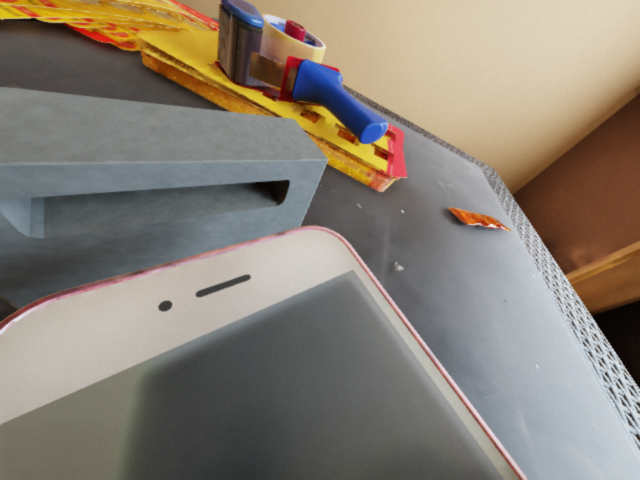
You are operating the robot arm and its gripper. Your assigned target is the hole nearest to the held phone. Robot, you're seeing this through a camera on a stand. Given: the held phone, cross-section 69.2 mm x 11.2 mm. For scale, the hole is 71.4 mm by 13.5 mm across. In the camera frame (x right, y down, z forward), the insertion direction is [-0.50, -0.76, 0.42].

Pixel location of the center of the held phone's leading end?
(212, 260)
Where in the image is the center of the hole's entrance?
(188, 203)
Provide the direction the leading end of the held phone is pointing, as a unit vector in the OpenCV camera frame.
[-0.51, -0.74, 0.44]
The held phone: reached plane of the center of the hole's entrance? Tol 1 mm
No
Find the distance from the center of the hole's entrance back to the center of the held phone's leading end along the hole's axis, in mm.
27.4
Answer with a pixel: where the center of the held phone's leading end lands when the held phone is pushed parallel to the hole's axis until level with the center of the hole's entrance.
(184, 186)
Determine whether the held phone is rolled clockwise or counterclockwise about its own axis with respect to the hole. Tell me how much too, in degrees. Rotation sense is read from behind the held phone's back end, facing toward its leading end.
4° counterclockwise
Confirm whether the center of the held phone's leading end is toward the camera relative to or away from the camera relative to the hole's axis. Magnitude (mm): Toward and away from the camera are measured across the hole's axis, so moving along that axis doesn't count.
6.9 mm toward
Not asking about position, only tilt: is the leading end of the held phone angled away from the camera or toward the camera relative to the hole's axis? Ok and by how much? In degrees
1° away
